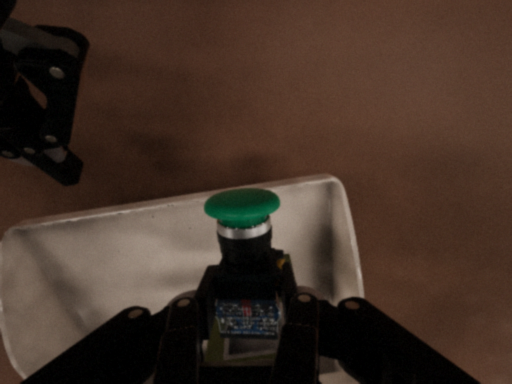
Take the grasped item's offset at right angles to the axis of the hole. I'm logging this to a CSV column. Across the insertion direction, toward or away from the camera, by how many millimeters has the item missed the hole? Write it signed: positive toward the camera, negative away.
8
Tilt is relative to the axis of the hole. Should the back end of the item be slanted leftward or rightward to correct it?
It should be slanted leftward.
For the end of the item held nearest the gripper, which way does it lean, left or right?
right
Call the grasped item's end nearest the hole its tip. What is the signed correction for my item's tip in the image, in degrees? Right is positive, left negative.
7°
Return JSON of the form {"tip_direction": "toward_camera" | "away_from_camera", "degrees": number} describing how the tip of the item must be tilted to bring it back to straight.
{"tip_direction": "away_from_camera", "degrees": 8}
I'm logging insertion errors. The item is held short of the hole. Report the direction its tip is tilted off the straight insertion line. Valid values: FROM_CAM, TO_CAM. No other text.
TO_CAM
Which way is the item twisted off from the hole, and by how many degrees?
Clockwise, 7°
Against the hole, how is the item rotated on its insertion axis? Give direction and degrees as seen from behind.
Clockwise 7°
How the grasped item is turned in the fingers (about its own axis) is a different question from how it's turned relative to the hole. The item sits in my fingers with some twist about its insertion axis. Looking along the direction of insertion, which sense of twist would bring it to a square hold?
Counterclockwise
